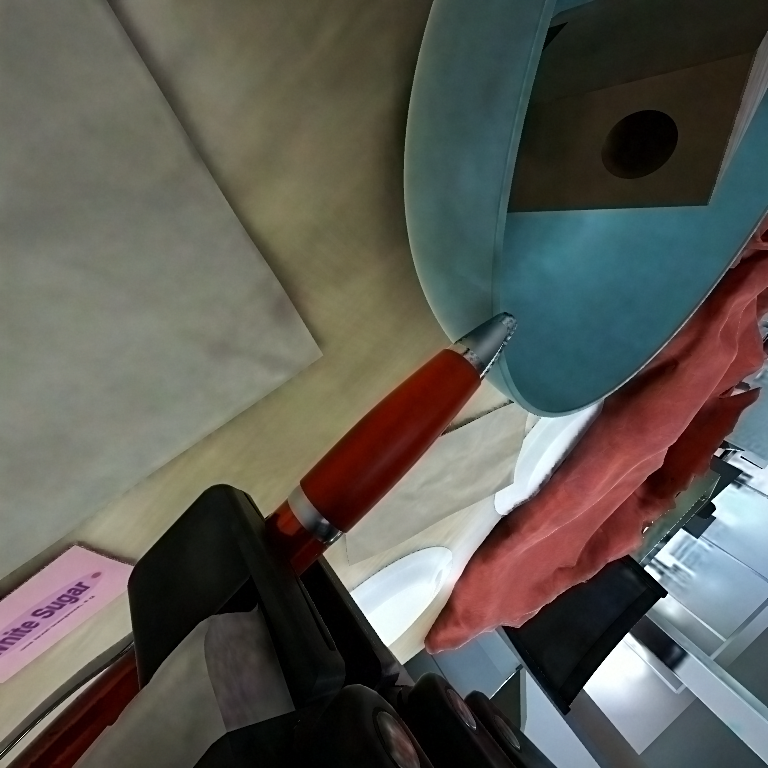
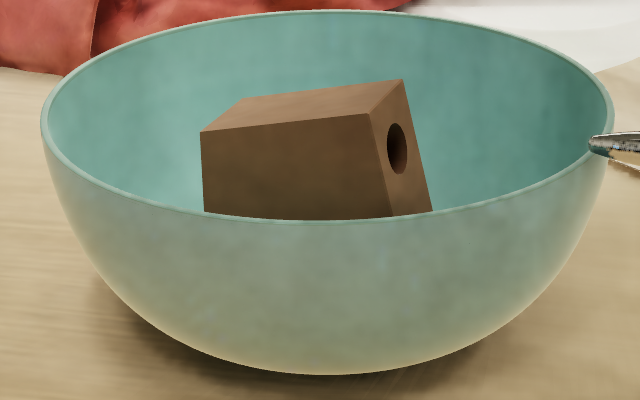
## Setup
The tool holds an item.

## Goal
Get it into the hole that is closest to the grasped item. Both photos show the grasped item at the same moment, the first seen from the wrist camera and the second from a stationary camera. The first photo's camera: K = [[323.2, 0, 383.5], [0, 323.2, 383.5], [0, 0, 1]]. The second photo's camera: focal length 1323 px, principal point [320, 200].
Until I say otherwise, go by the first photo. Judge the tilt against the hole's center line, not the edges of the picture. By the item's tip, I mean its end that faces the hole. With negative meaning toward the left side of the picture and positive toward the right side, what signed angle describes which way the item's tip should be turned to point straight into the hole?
-10°

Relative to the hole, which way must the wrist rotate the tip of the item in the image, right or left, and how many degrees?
Left, 10 degrees

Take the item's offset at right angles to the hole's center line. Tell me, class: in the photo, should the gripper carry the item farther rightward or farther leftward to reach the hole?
It should carry it farther rightward.

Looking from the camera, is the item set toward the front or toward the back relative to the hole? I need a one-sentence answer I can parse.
It is set toward the back.

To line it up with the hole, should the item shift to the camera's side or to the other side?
the camera's side

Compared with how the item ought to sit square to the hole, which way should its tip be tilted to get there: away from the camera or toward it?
Away from the camera

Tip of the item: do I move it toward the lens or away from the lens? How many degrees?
Away from the lens, 3°

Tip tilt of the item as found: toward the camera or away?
As found, the tip is tilted 3° toward the camera.
